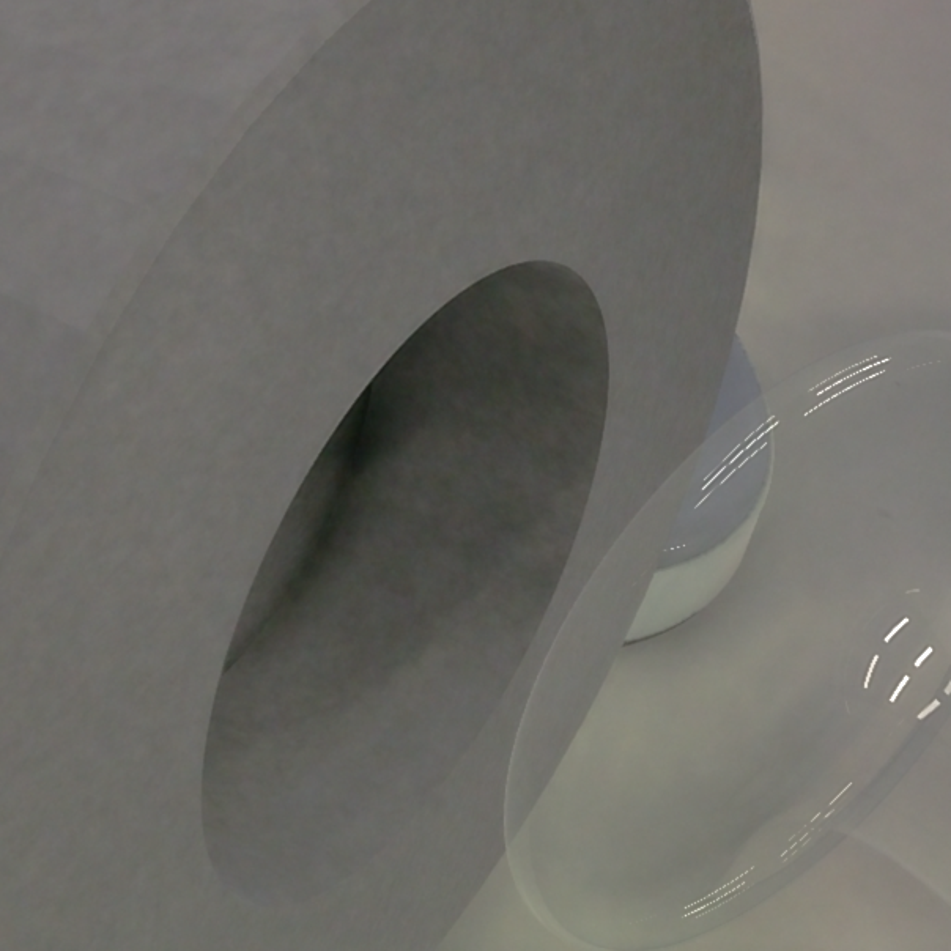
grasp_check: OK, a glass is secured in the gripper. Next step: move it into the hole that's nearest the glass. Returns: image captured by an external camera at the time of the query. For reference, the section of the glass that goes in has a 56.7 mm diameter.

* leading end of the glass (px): (762, 644)
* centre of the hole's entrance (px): (426, 594)
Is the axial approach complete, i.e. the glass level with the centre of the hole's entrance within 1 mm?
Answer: no
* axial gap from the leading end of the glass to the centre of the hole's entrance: 26.2 mm
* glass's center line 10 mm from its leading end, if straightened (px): (886, 702)
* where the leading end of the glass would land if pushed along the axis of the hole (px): (481, 511)
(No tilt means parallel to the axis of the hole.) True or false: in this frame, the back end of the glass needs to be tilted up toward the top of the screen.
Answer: True
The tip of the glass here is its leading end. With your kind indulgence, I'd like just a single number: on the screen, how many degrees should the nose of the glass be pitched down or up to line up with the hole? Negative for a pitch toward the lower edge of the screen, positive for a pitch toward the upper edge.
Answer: -9°
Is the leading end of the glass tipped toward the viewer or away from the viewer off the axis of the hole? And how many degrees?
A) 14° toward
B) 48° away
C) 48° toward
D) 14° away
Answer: D
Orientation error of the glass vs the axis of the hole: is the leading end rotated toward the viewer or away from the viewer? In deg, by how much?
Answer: away, 14°
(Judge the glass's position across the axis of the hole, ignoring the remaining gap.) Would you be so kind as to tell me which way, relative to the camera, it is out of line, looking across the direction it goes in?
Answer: Away from the camera
